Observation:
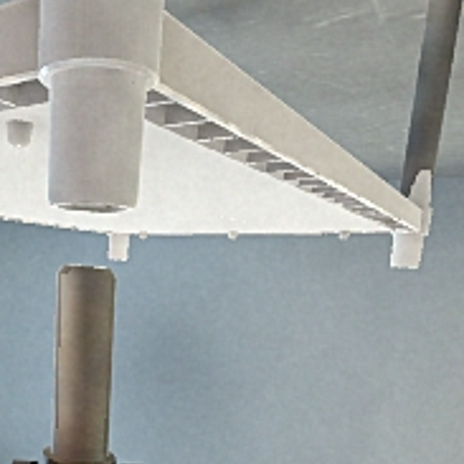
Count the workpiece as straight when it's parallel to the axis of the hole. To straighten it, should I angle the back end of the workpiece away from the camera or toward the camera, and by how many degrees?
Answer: Toward the camera, 6 degrees

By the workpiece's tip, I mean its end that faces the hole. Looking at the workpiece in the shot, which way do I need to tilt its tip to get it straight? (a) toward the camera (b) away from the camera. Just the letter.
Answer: b

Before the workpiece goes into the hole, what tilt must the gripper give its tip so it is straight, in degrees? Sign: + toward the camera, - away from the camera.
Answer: -6°

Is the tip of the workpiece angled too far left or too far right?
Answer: Too far right

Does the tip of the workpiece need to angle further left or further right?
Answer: Further left

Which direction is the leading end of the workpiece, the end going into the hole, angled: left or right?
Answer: right
